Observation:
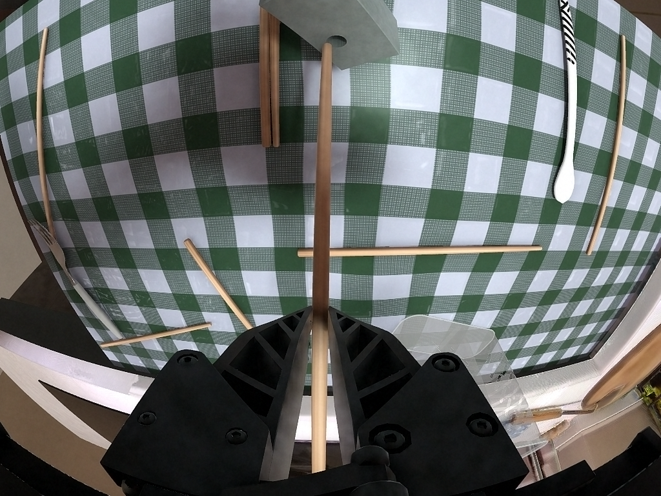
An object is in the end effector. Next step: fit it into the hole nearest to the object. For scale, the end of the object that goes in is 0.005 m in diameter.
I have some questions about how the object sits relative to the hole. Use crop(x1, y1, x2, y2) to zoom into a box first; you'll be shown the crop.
crop(270, 0, 370, 100)
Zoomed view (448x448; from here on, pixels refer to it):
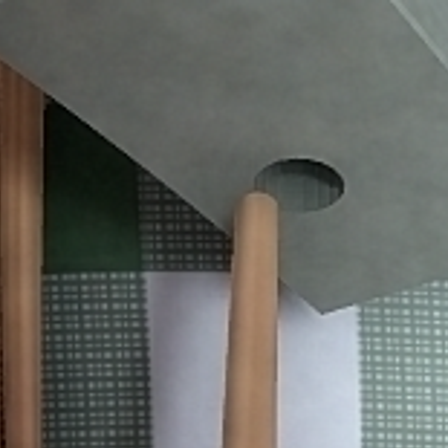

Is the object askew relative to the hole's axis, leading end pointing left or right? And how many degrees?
0°

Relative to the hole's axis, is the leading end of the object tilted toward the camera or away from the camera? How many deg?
away, 2°

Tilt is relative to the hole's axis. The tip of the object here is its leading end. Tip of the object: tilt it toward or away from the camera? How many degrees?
Toward, 2°

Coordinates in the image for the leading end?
[257, 199]

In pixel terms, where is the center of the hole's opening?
[299, 186]

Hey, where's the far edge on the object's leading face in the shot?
[257, 212]

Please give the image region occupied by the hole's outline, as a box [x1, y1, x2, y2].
[253, 158, 344, 212]

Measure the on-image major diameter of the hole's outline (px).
91 px

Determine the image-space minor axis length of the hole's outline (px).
53 px

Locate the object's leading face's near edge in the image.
[257, 186]

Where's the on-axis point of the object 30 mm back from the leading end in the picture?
[249, 427]

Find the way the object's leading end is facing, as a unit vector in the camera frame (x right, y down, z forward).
[0.02, -1.00, 0.03]

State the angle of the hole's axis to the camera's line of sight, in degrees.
50°

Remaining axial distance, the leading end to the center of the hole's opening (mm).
2 mm

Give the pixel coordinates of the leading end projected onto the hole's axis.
[298, 201]

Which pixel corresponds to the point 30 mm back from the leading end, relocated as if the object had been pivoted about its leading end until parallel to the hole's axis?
[248, 432]

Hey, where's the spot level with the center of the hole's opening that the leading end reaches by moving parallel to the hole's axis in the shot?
[257, 184]
